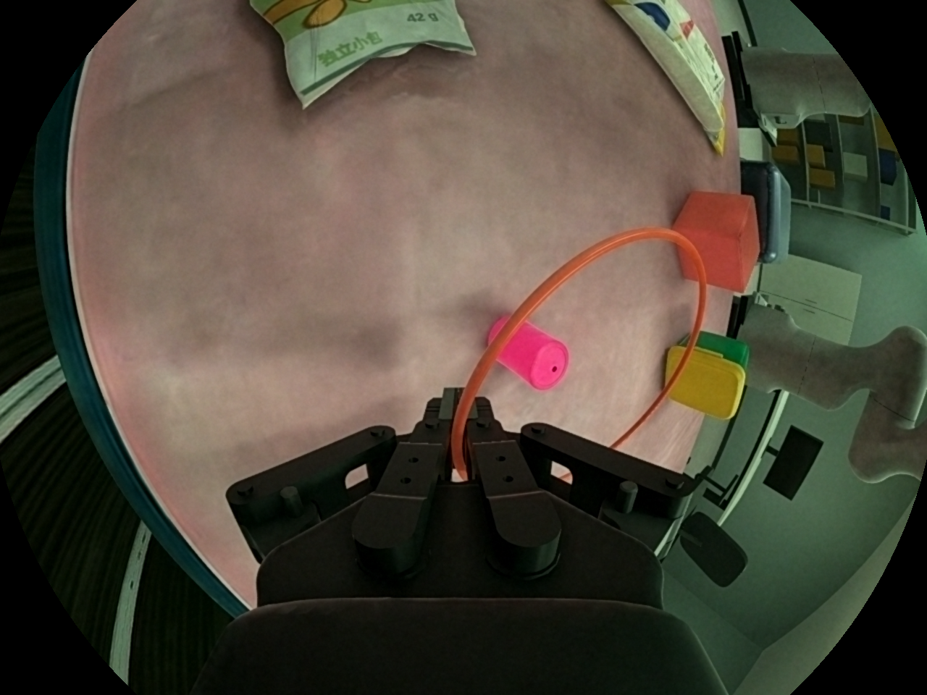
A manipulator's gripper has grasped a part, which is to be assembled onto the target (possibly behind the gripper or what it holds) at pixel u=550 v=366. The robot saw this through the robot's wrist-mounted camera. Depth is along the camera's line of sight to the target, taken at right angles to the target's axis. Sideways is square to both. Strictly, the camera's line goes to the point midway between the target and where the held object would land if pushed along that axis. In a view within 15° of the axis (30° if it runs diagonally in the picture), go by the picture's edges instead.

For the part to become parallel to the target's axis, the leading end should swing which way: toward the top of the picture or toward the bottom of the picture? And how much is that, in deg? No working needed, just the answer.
14 deg down
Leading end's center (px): (603, 386)
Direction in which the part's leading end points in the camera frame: [-0.39, -0.55, 0.74]
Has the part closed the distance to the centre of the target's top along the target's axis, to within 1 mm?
No
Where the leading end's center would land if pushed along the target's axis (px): (552, 359)
